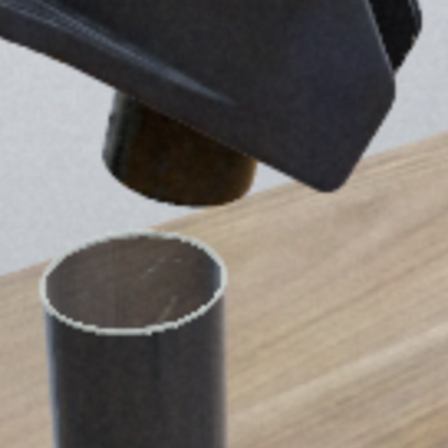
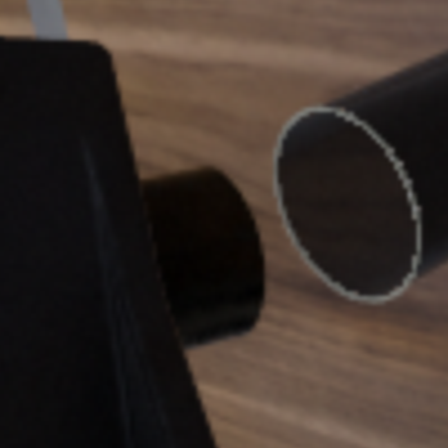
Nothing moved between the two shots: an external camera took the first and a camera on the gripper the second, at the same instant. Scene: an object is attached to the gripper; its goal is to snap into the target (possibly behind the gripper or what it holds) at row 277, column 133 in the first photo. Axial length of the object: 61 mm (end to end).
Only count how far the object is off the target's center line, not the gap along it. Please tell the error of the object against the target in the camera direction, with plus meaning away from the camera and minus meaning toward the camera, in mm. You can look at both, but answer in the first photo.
+4.4 mm
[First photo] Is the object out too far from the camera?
Yes
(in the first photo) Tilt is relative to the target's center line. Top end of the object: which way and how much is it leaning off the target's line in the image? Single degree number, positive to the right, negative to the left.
13°
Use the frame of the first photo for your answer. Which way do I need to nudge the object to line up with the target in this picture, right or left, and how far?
Left, 4.9 mm
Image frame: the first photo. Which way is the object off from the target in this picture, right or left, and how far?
Right, 4.9 mm
